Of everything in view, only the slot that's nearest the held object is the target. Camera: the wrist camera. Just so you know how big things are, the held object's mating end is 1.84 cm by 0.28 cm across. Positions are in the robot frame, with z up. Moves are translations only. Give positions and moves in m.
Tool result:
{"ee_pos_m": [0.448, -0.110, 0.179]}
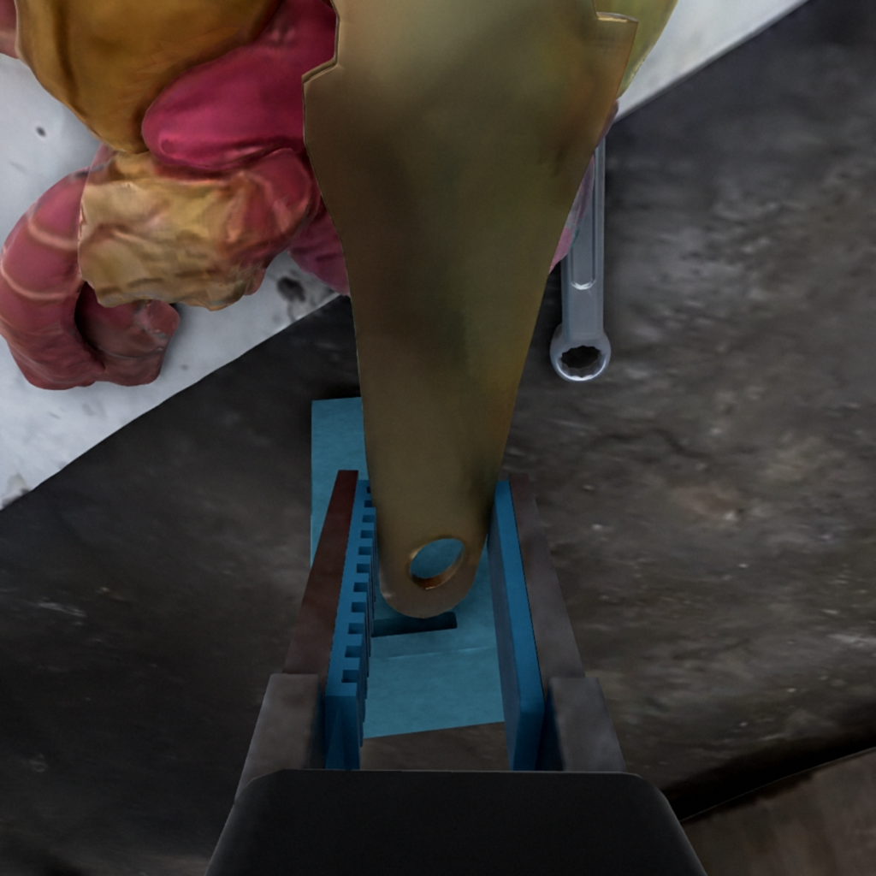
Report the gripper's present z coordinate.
0.179 m
